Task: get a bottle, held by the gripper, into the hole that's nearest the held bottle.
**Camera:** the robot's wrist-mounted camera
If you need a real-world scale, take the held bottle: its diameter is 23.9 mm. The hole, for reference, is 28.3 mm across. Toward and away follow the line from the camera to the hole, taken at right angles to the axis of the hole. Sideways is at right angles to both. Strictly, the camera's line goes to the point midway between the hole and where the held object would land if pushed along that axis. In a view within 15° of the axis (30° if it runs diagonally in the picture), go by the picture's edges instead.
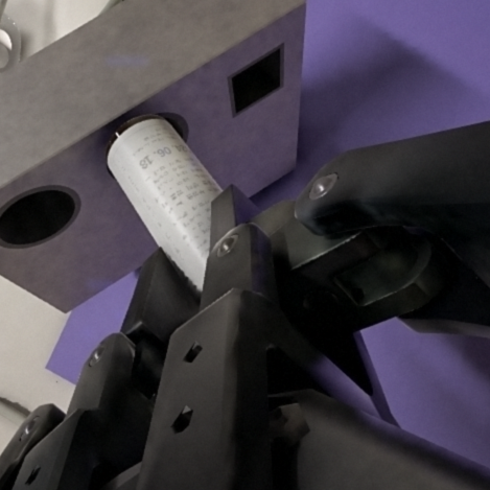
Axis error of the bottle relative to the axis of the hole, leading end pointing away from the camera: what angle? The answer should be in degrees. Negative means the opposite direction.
1
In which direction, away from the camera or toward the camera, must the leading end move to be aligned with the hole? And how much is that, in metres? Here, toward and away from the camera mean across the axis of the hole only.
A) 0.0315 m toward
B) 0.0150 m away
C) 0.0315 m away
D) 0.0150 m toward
B
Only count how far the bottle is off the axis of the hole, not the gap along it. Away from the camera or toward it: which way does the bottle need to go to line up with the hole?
away
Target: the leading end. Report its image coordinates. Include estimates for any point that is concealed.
(136, 141)
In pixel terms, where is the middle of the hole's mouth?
(148, 149)
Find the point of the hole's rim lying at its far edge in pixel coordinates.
(161, 167)
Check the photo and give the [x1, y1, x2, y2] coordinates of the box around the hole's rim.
[113, 117, 183, 177]
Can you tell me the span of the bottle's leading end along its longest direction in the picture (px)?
72
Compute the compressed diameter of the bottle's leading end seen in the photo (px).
45
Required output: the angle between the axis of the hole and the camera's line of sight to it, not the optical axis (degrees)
55
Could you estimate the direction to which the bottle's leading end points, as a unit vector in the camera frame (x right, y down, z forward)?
[-0.48, -0.71, 0.51]
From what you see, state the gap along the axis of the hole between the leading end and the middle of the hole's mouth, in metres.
0.0052
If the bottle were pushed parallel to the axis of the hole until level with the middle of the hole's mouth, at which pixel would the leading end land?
(128, 130)
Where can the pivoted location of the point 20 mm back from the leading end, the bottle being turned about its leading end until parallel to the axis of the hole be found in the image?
(166, 185)
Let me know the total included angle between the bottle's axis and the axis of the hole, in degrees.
1
